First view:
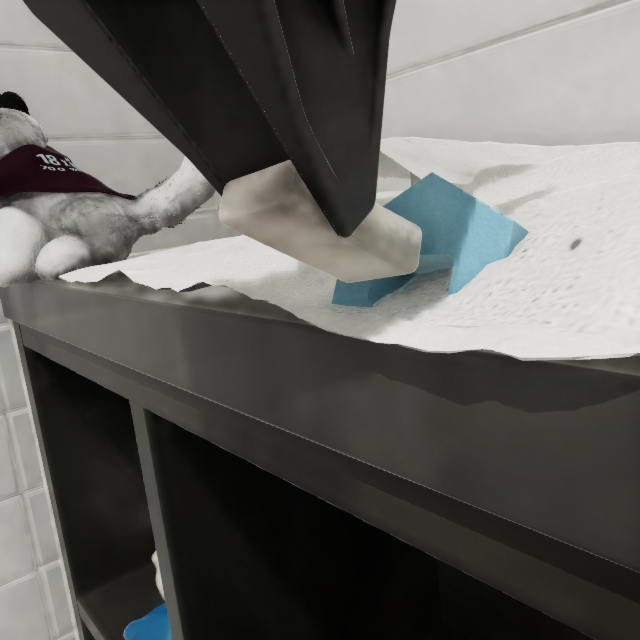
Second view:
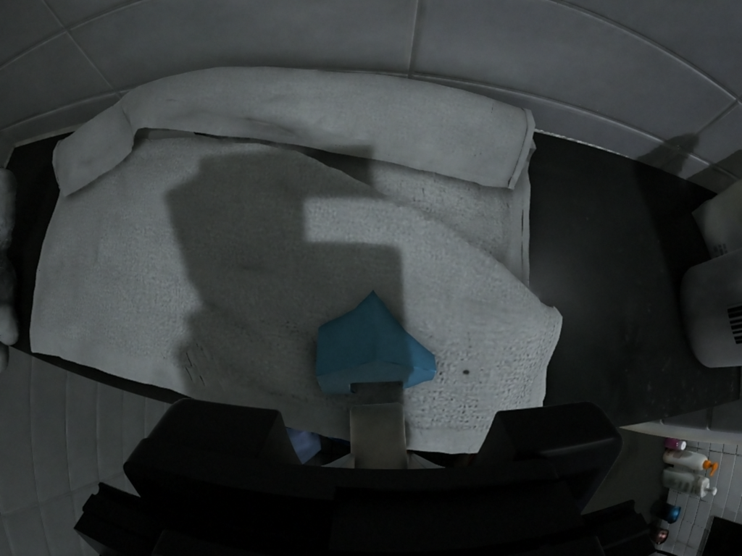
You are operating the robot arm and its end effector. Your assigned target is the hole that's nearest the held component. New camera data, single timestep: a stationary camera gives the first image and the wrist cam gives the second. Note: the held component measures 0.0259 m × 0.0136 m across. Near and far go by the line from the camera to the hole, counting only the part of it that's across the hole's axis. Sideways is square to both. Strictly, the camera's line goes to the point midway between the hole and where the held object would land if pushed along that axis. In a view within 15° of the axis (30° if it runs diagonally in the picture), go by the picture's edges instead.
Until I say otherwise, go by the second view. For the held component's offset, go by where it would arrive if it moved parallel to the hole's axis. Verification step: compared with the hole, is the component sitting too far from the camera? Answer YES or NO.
NO
